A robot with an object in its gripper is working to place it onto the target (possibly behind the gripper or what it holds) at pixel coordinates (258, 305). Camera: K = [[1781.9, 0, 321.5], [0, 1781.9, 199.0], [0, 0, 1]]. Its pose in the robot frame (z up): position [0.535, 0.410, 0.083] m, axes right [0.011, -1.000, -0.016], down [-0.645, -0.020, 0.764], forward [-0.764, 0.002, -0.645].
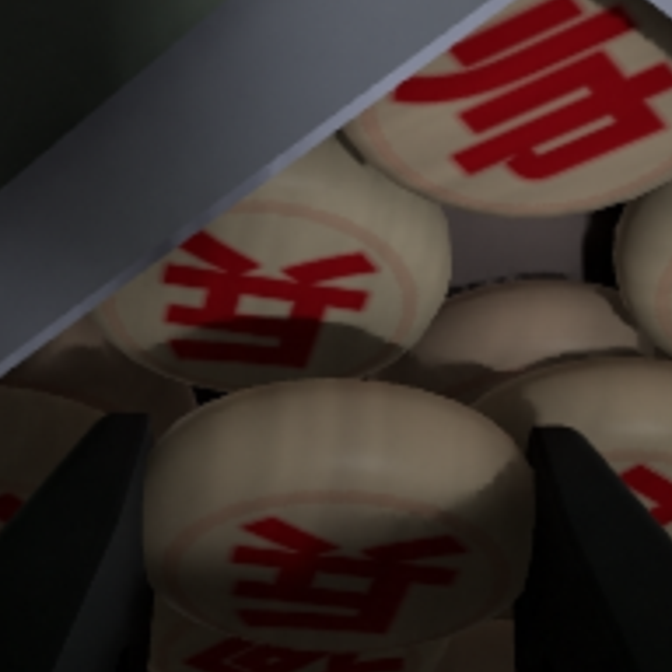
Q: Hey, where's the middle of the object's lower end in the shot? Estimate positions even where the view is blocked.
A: (337, 469)
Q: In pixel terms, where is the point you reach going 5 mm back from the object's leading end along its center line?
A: (336, 537)
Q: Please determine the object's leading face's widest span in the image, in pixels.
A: 382 px
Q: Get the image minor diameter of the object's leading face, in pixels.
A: 196 px
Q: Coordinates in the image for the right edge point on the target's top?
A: (439, 310)
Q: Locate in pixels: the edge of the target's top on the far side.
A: (258, 406)
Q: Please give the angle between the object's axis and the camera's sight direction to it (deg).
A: 60°
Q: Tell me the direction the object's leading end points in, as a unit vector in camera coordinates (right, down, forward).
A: [0.02, -0.78, 0.63]
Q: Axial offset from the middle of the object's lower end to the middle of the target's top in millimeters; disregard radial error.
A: 11.5 mm
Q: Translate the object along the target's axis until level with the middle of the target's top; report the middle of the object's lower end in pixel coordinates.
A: (339, 328)
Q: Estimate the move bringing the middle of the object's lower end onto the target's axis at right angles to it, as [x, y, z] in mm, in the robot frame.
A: [2.5, 5.7, 0.0]
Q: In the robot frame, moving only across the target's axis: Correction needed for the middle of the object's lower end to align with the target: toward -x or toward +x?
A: +x
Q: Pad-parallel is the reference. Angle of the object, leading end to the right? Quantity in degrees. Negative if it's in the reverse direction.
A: 0
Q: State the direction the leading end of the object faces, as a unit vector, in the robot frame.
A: [0.02, -0.01, -1.00]
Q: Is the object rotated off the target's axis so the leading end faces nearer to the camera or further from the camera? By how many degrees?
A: Nearer, 1°
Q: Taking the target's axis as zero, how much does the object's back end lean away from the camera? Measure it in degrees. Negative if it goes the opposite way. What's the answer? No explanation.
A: 1
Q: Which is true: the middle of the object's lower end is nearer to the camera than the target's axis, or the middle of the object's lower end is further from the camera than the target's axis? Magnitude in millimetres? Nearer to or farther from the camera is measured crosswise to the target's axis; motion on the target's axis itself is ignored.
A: Further, 2.4 mm
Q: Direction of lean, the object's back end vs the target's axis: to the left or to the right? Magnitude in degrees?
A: 0°
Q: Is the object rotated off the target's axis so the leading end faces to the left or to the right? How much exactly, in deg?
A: 0°
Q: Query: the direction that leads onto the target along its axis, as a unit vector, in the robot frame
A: [0.00, 0.00, -1.00]
